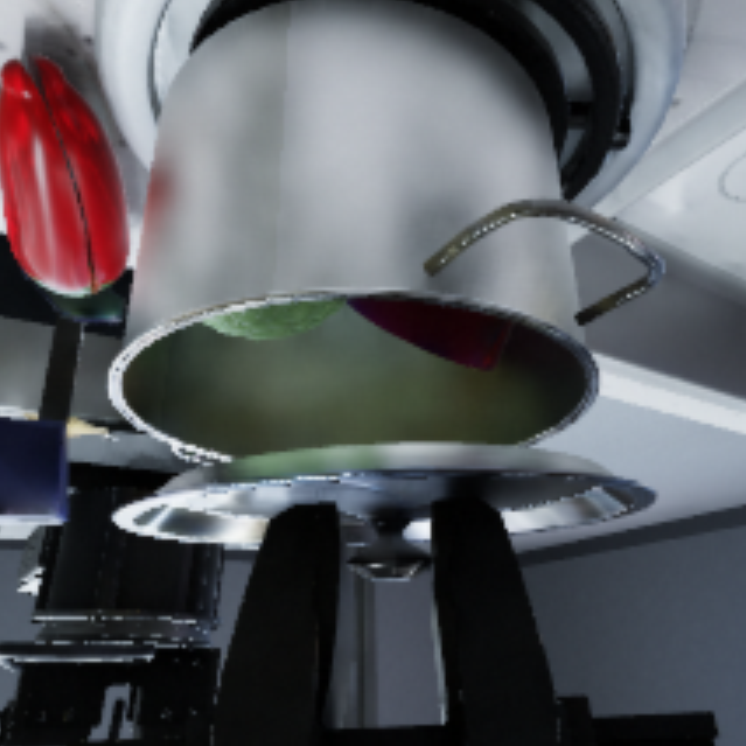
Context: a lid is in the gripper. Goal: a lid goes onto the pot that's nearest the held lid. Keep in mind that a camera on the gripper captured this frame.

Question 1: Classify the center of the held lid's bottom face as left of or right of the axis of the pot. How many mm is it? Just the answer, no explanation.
Right, 5 mm
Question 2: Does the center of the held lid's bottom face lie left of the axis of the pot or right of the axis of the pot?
Right
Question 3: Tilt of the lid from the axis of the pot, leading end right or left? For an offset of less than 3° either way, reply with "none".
none
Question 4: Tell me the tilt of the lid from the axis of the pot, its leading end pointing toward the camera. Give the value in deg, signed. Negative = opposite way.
4.4
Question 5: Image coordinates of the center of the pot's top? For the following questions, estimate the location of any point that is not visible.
(360, 413)
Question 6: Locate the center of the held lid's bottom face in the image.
(388, 492)
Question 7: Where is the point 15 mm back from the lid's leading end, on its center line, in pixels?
(391, 572)
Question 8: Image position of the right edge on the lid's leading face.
(603, 484)
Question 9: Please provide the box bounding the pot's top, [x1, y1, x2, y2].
[106, 293, 599, 474]
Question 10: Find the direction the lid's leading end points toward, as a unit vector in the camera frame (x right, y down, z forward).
[-0.04, -0.95, 0.30]
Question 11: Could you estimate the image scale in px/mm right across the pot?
5.0
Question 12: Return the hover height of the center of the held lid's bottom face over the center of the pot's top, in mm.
16 mm
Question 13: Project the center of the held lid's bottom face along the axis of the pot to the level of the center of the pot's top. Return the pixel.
(387, 415)
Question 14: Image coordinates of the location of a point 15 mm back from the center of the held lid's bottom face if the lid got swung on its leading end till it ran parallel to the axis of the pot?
(390, 571)
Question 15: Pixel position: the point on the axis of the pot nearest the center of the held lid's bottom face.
(361, 490)
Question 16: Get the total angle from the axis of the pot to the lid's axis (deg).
4.5°
